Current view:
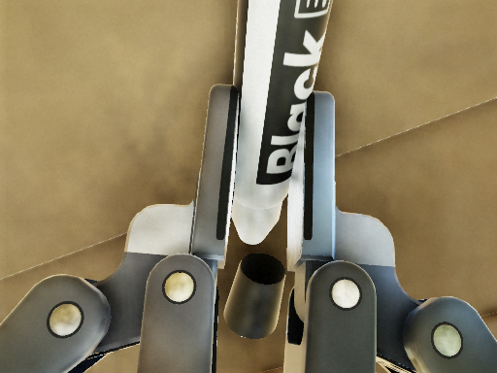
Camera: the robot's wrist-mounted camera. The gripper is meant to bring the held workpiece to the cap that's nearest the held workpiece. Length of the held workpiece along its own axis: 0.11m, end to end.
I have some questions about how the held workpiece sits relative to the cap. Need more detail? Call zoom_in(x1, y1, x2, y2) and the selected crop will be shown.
zoom_in(130, 70, 380, 320)
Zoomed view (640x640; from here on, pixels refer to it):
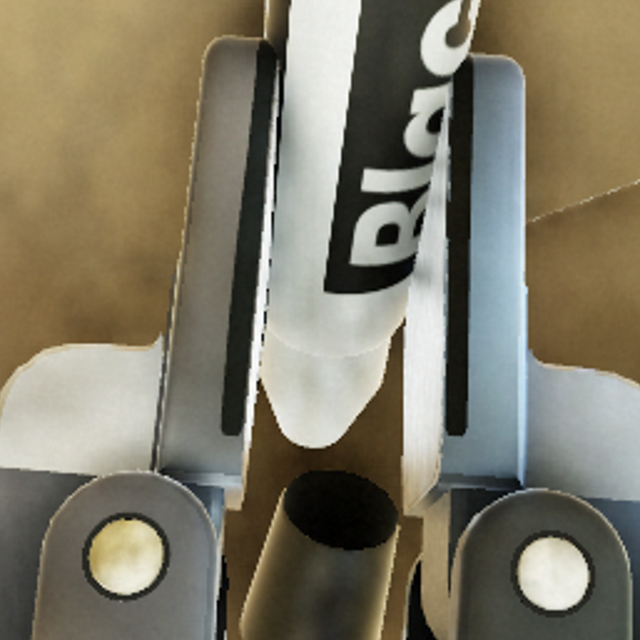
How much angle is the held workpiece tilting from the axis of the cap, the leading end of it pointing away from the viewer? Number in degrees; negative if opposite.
+13
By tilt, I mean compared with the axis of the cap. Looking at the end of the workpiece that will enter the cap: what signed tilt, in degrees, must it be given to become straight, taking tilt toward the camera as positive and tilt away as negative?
13°
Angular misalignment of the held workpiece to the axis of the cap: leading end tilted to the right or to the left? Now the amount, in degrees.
right, 3°
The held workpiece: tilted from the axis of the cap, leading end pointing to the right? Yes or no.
yes
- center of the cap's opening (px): [340, 509]
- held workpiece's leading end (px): [312, 421]
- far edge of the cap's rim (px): [347, 473]
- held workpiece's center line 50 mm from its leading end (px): [365, 45]
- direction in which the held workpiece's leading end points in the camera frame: [-0.09, 0.73, 0.68]
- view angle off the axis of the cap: 50°
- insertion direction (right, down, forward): [-0.17, 0.85, 0.49]
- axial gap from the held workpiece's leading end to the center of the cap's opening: 12.7 mm
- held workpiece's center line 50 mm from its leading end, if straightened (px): [405, 5]
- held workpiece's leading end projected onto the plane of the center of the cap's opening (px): [294, 501]
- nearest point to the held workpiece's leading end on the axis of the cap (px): [360, 429]
